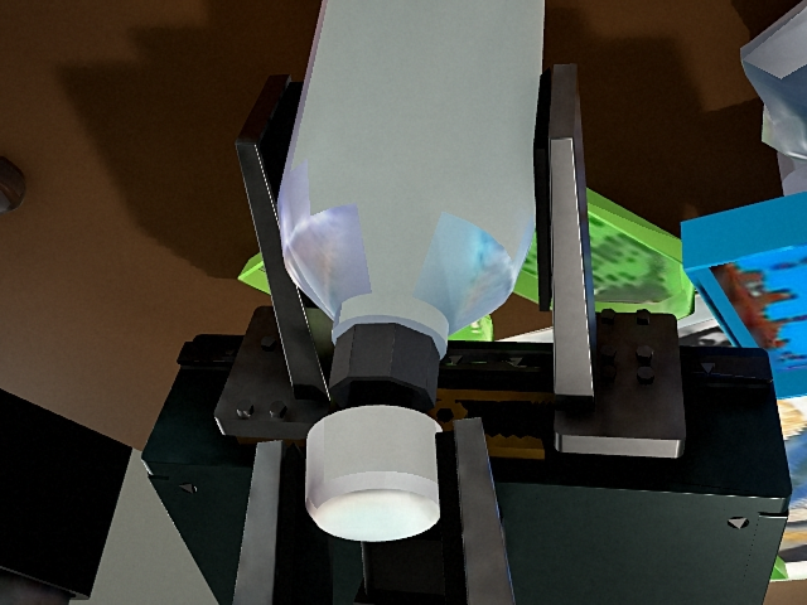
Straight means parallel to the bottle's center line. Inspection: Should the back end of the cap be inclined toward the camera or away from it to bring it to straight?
The back end should be inclined 8° away from the camera.
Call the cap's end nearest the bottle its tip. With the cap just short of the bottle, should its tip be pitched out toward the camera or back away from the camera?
Out toward the camera
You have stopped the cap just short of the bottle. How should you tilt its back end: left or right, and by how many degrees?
Left, 8°
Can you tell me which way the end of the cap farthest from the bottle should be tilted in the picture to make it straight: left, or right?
Left
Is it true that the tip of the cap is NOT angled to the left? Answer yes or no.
no
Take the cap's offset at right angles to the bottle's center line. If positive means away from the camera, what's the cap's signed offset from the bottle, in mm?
+4.8 mm
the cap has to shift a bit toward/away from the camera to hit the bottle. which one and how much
toward, 4.8 mm
